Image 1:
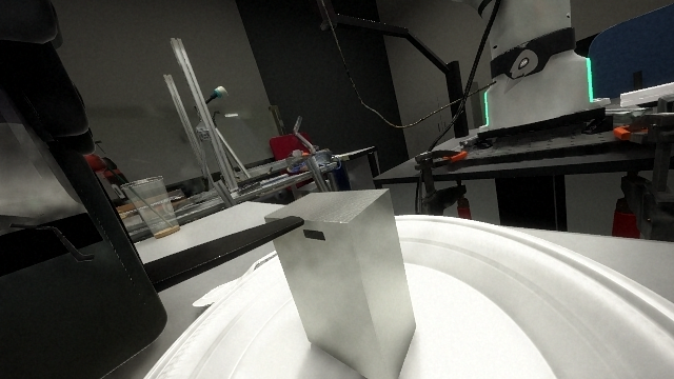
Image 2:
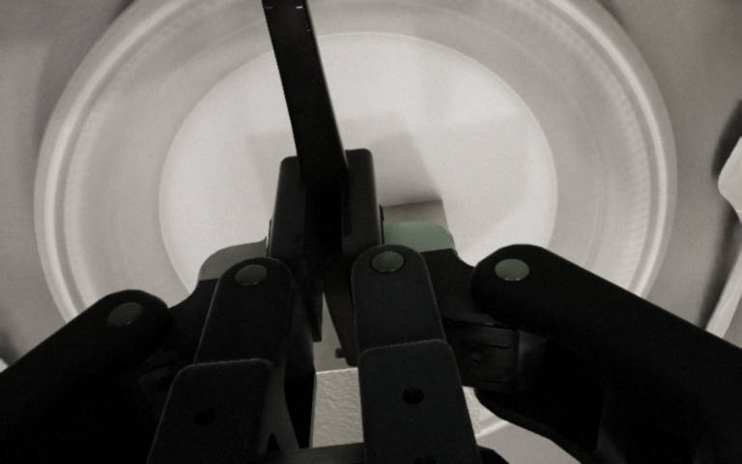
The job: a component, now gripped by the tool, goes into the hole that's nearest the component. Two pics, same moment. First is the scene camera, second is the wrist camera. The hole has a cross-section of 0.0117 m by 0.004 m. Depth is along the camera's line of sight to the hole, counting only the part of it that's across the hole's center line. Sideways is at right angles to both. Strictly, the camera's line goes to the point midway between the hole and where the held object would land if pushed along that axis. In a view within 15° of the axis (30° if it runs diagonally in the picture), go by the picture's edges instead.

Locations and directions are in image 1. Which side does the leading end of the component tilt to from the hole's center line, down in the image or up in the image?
down
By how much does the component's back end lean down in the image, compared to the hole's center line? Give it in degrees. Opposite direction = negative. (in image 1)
-8
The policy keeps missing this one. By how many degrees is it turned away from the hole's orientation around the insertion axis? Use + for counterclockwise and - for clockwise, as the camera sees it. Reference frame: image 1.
-10°
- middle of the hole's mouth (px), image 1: (313, 234)
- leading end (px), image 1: (299, 218)
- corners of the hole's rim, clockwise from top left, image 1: (302, 229), (322, 231), (325, 240), (305, 237)
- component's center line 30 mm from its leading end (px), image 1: (217, 251)
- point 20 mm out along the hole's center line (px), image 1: (272, 265)
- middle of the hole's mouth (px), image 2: (355, 351)
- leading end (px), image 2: (362, 365)
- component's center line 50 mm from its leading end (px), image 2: (333, 235)
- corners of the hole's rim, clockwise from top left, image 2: (335, 348), (375, 344), (375, 354), (334, 358)
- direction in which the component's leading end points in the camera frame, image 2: [0.12, 0.72, 0.69]
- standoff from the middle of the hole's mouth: 2 mm
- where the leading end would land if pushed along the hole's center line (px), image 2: (363, 371)
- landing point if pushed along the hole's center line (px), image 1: (304, 216)
